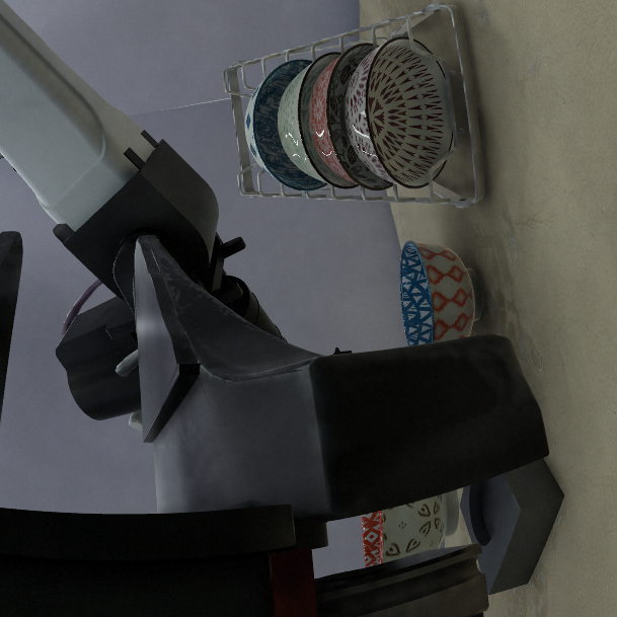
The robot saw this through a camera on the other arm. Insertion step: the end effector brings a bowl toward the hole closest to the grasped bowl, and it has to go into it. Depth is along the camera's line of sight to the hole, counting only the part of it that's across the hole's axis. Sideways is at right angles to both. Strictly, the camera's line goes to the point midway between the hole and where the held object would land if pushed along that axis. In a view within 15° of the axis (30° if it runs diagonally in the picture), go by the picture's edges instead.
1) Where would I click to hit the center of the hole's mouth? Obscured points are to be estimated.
[480, 509]
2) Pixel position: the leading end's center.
[450, 503]
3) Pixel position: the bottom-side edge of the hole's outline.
[484, 546]
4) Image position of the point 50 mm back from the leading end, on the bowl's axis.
[381, 516]
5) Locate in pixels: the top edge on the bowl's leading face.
[447, 471]
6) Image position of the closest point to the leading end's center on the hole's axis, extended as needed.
[442, 518]
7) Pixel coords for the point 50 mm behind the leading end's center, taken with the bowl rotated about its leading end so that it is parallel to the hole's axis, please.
[381, 516]
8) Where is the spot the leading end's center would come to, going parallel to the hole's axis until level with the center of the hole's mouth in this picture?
[490, 493]
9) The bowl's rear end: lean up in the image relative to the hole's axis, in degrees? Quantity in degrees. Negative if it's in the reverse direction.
0
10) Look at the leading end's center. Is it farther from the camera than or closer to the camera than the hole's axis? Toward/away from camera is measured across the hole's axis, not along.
closer
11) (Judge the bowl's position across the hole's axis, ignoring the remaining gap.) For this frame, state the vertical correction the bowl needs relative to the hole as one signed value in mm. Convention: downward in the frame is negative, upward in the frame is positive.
-10.2 mm
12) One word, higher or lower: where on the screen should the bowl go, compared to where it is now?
lower
